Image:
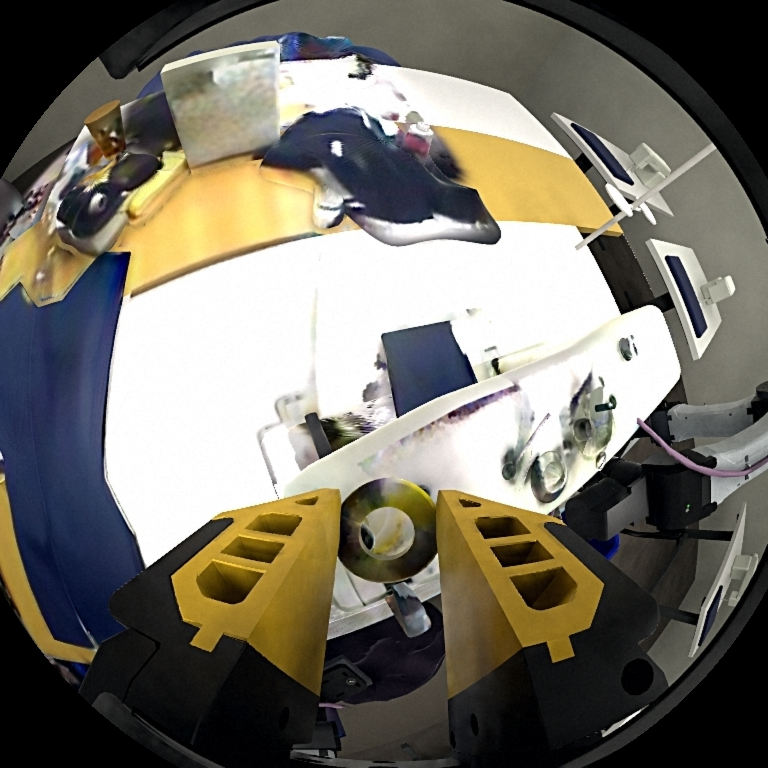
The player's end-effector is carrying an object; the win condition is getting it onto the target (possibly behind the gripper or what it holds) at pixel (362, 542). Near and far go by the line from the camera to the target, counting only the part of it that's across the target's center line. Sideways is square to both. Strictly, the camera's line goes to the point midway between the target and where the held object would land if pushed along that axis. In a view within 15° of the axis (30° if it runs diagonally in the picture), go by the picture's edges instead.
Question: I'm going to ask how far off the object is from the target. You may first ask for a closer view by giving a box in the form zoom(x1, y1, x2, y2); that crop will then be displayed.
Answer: zoom(280, 450, 450, 620)
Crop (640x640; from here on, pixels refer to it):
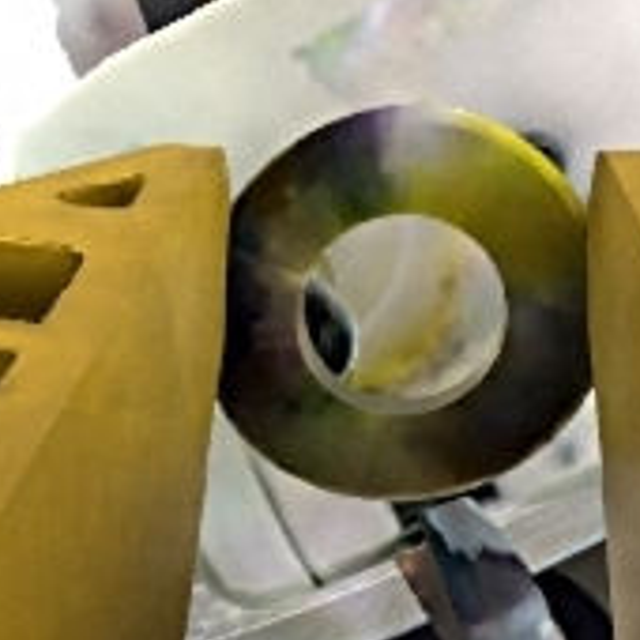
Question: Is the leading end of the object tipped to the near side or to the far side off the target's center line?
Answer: Far side
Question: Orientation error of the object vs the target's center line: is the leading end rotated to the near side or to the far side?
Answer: Far side
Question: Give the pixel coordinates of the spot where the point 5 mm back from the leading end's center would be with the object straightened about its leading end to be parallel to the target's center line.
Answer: (414, 317)
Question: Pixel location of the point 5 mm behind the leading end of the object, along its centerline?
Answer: (398, 315)
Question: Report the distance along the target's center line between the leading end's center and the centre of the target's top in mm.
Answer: 16.3 mm
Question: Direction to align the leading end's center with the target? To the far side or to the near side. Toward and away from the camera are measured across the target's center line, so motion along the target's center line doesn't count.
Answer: Far side
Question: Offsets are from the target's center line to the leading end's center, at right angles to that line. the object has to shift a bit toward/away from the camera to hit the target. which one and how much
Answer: away, 4.9 mm
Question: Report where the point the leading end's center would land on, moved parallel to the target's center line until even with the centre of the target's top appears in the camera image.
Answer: (359, 260)
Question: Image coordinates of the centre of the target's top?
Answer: (309, 347)
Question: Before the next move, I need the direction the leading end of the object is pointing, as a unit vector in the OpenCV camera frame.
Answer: [0.03, 0.26, 0.97]
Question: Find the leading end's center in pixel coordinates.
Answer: (399, 302)
